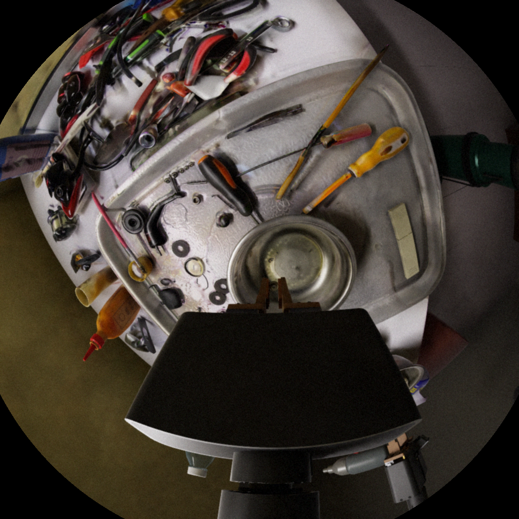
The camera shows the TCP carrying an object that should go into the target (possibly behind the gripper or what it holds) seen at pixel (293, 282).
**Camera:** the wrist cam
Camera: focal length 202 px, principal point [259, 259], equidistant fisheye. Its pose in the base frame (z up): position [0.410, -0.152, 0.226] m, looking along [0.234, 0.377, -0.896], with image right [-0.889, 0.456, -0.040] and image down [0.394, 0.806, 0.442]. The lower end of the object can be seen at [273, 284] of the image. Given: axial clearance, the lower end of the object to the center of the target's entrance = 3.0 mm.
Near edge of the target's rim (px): [287, 221]
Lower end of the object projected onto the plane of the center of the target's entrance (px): [273, 283]

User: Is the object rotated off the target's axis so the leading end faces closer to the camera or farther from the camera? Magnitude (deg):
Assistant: Unclear from this view: probably between 9.0° closer and 36.0° farther. A closer look or another angle would help.

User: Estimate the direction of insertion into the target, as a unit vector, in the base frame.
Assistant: [0.00, 0.00, -1.00]

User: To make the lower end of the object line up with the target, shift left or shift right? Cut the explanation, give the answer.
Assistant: Right

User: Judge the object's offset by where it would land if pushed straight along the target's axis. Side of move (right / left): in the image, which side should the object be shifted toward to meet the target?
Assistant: Right

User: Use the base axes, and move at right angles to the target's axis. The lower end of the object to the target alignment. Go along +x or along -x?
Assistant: -x

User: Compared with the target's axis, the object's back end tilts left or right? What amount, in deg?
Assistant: Hard to tell from this view: probably between 36.0° left and 9.0° right. I'd look again from closer, or from another side.

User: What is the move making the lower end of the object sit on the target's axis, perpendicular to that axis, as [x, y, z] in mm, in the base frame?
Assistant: [-19.4, 8.2, 0.0]
